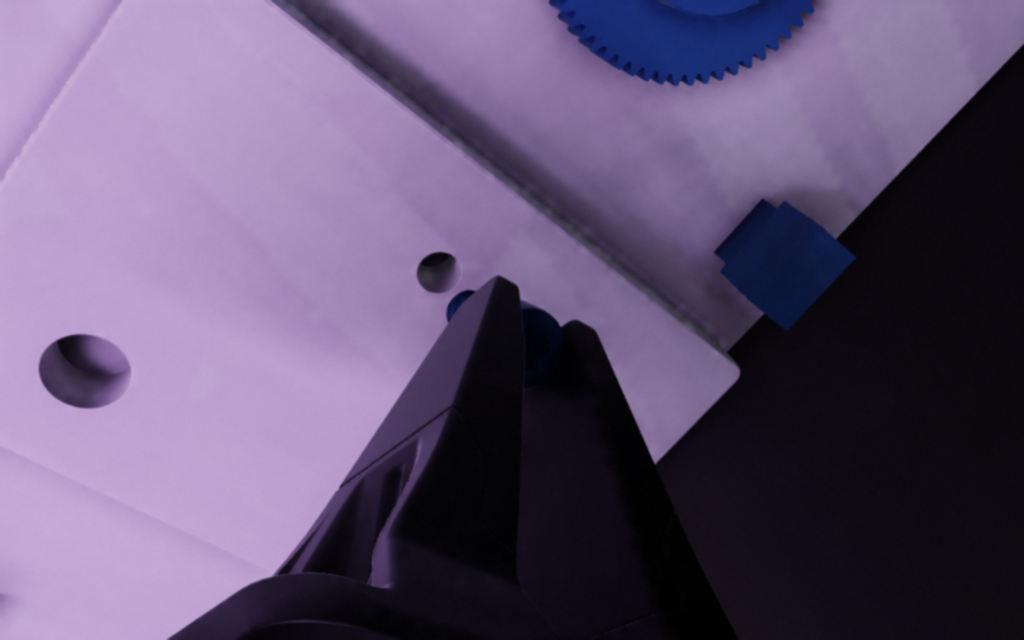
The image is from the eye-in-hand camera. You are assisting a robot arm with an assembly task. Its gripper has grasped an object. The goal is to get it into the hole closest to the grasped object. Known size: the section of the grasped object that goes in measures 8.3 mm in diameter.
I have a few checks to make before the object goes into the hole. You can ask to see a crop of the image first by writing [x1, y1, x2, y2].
[370, 190, 550, 370]
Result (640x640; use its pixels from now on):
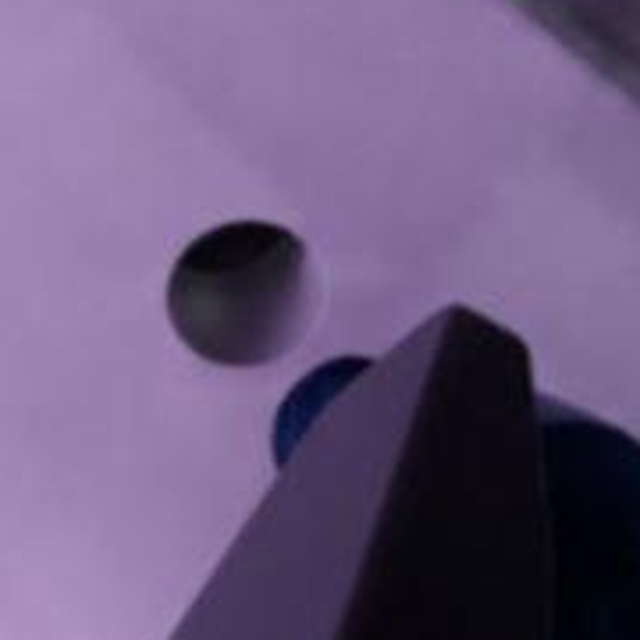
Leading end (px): (344, 432)
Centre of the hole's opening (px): (247, 295)
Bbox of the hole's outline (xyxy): [169, 223, 323, 366]
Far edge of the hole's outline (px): (269, 362)
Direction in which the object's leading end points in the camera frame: [-0.38, -0.20, 0.90]
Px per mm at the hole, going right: 17.3
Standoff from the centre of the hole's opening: 22.3 mm
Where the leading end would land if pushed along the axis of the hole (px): (285, 264)
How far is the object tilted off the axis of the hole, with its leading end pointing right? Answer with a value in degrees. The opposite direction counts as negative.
-14
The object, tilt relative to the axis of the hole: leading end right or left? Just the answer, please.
Left
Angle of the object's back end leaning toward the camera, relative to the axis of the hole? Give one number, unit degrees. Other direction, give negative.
10
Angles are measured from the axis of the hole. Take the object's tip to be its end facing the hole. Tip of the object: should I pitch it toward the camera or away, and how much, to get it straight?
Toward, 10°
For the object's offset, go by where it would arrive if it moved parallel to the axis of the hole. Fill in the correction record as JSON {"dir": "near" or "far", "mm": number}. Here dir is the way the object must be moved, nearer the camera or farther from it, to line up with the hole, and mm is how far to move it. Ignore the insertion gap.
{"dir": "far", "mm": 1.1}
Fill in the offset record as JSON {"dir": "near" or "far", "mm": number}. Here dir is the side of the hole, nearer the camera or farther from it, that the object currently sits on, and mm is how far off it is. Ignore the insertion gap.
{"dir": "near", "mm": 1.1}
